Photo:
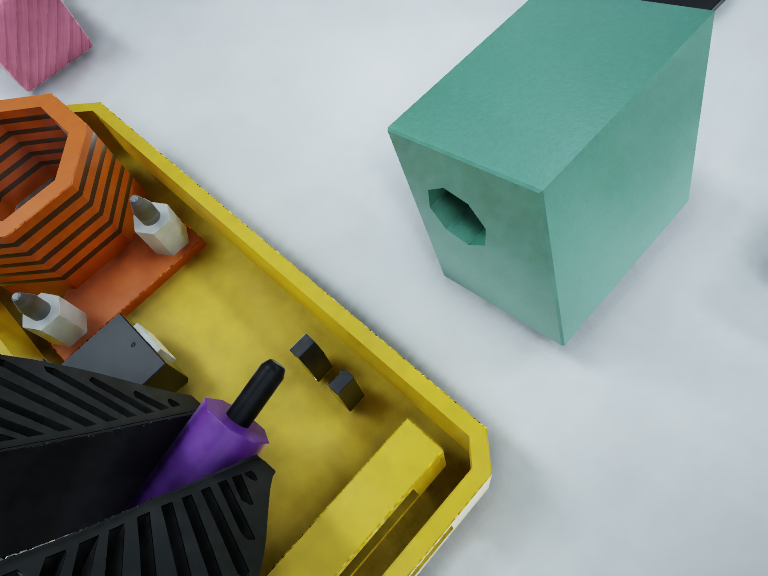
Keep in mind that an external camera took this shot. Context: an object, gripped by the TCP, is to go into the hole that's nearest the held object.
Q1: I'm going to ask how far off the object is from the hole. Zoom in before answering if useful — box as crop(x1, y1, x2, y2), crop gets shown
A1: crop(70, 70, 520, 520)
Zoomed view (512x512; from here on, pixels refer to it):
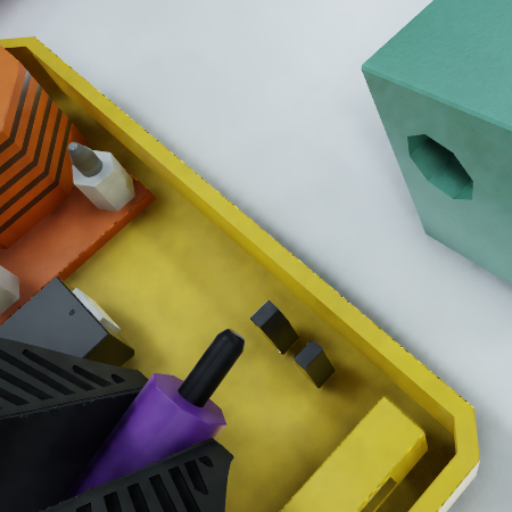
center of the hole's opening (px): (439, 168)
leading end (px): (236, 334)
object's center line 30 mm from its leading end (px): (144, 462)
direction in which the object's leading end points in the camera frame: [0.58, -0.81, 0.05]
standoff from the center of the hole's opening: 53.7 mm
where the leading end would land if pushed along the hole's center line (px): (420, 153)
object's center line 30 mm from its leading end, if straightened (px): (116, 452)

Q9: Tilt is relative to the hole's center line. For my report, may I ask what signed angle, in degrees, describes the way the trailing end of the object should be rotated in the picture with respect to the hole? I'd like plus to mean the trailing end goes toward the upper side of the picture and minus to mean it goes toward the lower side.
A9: +9.7°

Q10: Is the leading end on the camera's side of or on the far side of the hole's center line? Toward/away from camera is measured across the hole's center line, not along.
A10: far side

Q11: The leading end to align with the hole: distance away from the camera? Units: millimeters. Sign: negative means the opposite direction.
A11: -1.9

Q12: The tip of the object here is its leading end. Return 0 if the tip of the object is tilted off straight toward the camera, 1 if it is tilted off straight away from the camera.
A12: 0

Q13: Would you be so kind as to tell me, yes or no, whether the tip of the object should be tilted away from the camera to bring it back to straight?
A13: Yes
